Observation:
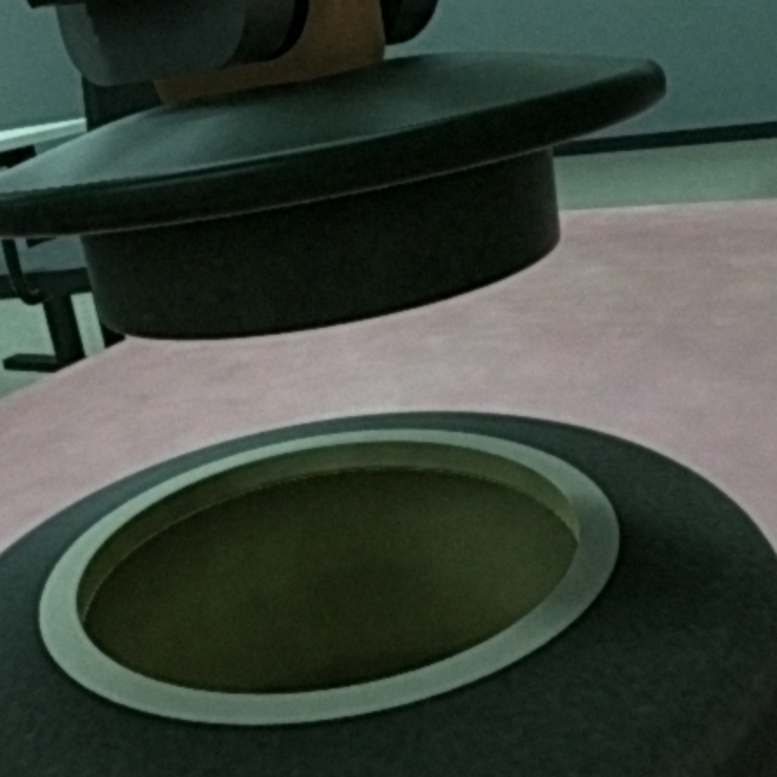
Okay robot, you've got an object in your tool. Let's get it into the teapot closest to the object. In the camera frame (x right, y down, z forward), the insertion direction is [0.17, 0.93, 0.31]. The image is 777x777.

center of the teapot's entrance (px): (320, 538)
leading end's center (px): (325, 270)
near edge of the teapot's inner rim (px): (339, 687)
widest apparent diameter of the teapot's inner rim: 510 px
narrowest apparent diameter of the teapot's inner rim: 238 px
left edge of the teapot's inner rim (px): (77, 579)
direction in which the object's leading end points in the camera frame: [0.18, 0.94, 0.30]
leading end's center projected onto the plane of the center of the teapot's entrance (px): (369, 538)
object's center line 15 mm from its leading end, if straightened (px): (298, 103)
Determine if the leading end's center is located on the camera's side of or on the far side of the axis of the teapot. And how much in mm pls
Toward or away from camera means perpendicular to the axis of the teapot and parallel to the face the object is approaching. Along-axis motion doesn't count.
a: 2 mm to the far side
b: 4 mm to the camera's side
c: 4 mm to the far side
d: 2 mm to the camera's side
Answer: d
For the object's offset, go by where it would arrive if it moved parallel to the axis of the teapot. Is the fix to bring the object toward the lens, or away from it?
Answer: Away from the lens, 2 mm.
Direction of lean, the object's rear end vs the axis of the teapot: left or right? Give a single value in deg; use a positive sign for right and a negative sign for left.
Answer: -1
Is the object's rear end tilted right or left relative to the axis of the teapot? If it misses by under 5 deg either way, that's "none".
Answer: none
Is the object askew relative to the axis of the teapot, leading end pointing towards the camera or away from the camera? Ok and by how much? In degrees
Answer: towards, 1 deg
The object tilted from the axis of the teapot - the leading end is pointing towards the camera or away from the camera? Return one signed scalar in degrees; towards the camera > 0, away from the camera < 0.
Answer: +1
